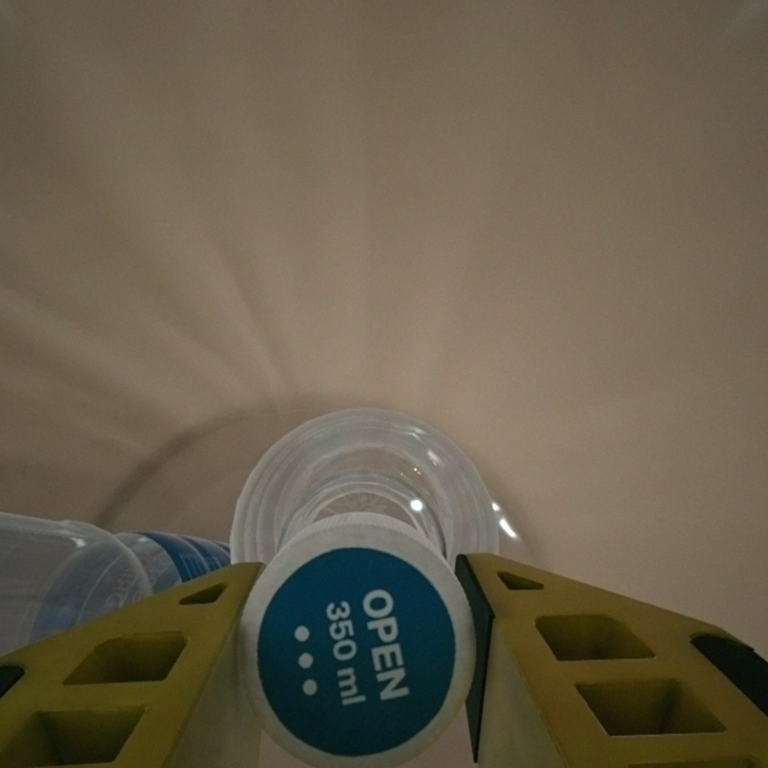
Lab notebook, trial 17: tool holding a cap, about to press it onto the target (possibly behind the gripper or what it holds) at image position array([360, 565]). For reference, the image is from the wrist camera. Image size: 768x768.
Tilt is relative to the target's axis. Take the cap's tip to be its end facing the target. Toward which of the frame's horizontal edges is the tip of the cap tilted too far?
Toward the top edge
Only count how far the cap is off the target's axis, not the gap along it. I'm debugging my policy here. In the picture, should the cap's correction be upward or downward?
Upward
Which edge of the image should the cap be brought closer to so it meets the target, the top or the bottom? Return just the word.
top
